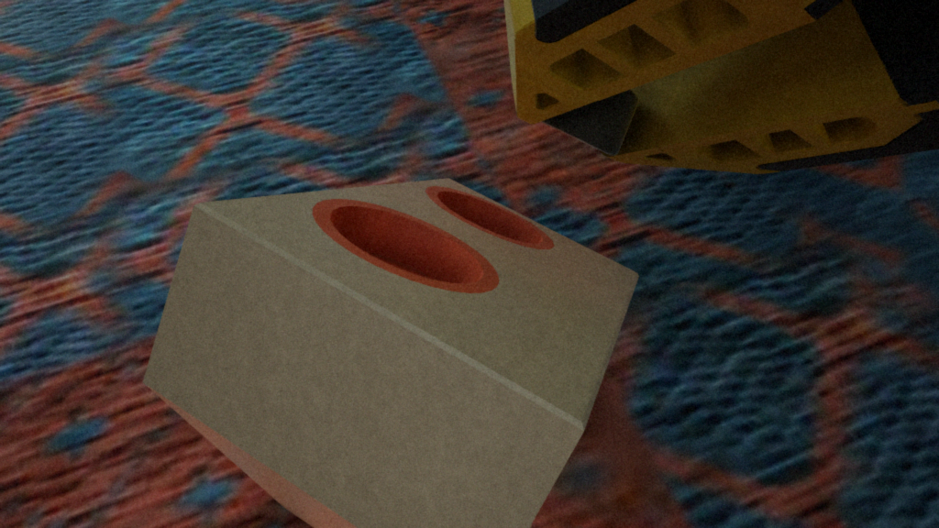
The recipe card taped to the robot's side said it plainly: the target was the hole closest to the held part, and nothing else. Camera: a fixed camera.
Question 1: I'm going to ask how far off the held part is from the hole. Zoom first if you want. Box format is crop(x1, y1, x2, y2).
crop(370, 40, 630, 300)
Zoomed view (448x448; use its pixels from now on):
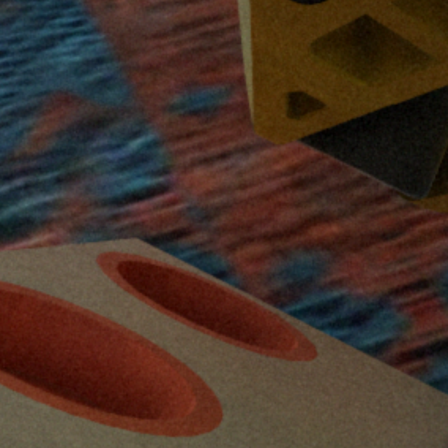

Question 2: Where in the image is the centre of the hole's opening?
(208, 304)

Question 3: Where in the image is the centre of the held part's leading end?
(336, 160)

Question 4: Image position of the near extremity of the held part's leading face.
(339, 160)

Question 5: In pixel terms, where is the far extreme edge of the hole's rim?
(218, 287)

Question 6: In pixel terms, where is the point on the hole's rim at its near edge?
(195, 324)

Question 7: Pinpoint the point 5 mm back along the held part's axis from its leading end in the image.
(354, 125)

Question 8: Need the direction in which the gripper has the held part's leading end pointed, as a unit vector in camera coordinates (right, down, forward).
[-0.42, 0.87, 0.24]

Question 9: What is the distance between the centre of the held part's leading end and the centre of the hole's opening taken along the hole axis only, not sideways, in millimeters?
23.9 mm

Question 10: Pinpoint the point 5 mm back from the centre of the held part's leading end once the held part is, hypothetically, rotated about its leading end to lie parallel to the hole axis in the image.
(353, 125)

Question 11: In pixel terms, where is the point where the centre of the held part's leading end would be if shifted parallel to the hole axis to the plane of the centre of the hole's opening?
(262, 320)

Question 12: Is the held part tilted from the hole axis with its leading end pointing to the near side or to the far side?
near side

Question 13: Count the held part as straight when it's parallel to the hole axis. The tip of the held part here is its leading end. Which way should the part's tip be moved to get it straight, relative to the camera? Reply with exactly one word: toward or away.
away

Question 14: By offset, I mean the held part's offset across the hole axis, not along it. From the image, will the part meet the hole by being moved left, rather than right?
Yes

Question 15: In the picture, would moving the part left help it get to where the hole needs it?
Yes

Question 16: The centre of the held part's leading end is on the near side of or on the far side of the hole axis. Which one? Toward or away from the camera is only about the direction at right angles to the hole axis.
far side

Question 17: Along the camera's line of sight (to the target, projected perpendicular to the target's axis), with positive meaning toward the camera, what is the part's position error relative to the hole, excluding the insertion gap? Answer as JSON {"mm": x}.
{"mm": -5.2}

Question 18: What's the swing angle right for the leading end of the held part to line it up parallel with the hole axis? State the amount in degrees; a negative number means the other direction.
2

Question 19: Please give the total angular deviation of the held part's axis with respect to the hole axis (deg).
4°
